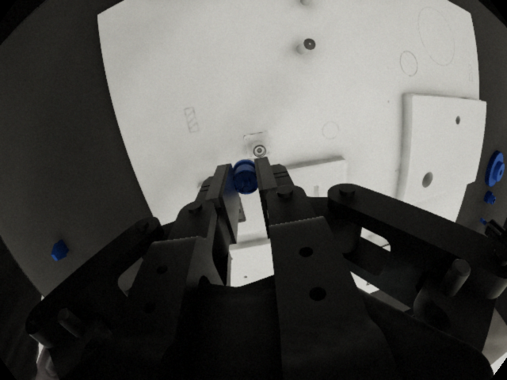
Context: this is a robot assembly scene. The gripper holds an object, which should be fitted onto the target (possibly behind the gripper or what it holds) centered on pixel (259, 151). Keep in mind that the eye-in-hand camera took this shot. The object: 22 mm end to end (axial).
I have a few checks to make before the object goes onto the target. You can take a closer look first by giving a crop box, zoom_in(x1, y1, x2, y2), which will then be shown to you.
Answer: zoom_in(200, 130, 300, 230)
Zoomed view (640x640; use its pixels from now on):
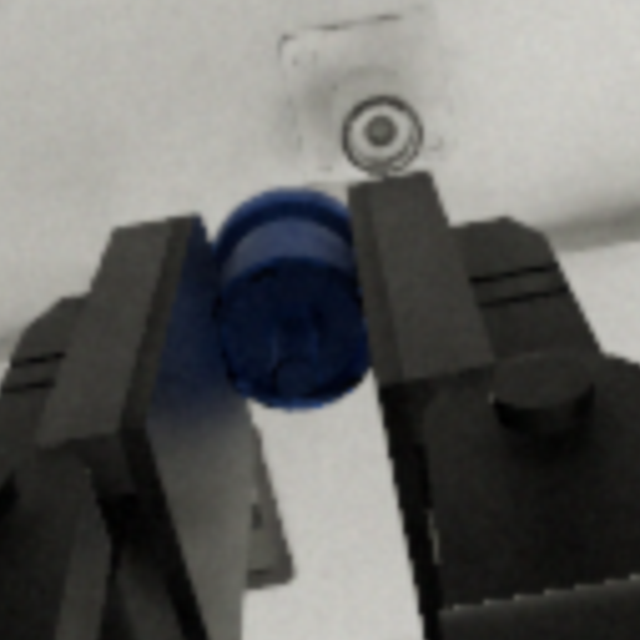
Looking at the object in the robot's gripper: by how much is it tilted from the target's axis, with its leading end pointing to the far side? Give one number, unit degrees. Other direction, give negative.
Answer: 0
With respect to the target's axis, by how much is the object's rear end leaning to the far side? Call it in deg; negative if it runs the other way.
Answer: 0
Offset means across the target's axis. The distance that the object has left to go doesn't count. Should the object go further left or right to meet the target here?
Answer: right
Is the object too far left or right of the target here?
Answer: left
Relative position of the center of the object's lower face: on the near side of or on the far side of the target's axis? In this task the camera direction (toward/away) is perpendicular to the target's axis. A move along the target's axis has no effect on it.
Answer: far side
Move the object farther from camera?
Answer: No
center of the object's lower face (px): x=292, y=263
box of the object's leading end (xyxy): [210, 185, 375, 337]
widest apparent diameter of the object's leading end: 166 px
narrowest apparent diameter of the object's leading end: 152 px
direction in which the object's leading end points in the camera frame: [-0.03, -0.46, 0.89]
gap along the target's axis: 21.7 mm
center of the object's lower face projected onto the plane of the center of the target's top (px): x=286, y=186
